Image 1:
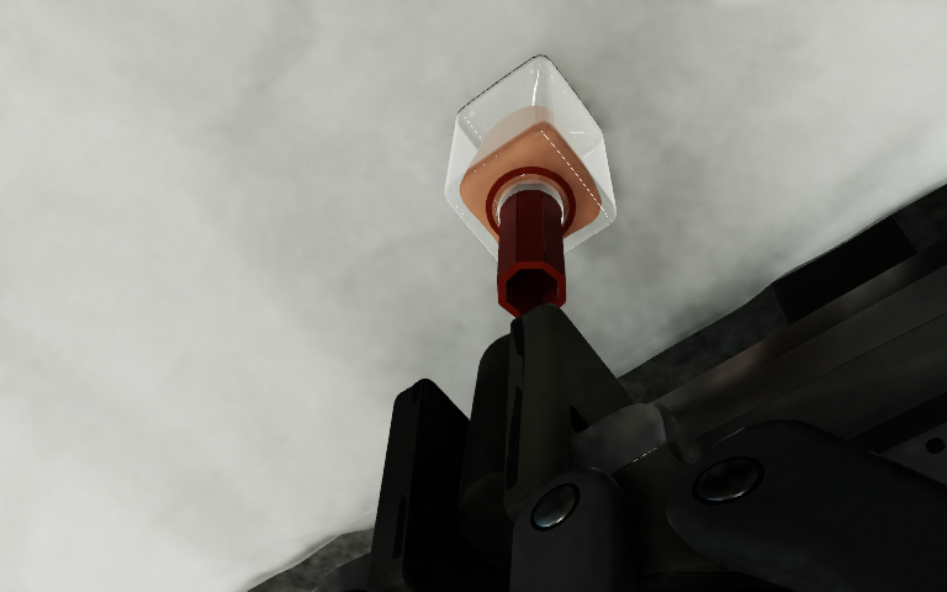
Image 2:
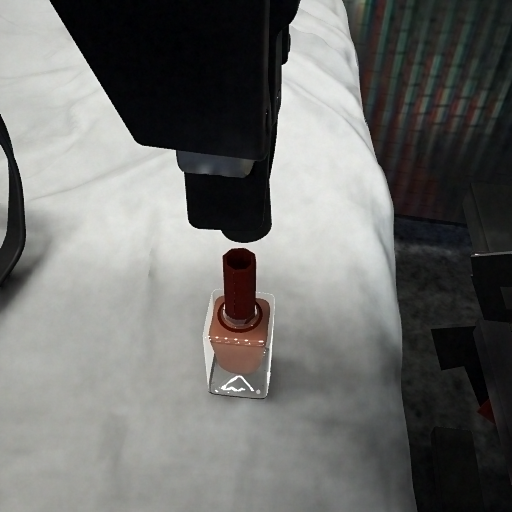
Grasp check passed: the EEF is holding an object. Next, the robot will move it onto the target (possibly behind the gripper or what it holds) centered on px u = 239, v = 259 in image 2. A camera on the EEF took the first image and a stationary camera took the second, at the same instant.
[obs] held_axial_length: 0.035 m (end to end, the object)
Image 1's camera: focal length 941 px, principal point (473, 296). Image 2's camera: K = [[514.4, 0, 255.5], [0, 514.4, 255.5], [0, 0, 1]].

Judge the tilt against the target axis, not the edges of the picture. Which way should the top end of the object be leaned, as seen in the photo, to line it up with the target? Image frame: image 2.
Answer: Right
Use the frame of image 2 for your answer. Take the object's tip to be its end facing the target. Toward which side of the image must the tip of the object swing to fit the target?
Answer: Left
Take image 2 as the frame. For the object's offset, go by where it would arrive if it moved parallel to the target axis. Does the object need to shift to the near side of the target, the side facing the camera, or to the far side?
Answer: far
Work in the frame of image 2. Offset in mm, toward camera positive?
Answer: 3 mm
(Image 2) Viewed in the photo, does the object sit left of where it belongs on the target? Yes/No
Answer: No
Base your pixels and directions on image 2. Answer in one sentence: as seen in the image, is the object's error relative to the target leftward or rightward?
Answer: Its error is rightward.
